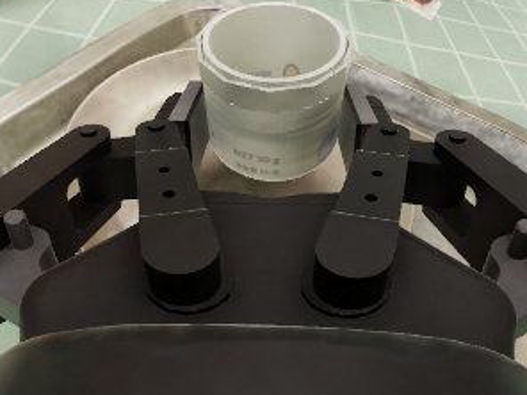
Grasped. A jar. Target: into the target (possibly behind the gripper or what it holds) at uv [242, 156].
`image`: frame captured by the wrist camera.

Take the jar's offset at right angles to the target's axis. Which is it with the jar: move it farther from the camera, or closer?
Move it closer to the camera, 8 mm.
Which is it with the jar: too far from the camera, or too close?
Too far from the camera, 8 mm.
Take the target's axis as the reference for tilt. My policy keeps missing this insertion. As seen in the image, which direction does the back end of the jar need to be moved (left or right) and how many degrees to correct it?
Right, 10 degrees
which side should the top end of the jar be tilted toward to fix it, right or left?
right
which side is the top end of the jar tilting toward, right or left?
left
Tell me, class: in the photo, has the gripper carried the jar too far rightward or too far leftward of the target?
It has carried it too far rightward.
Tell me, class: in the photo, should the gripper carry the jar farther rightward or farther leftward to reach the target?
It should carry it farther leftward.
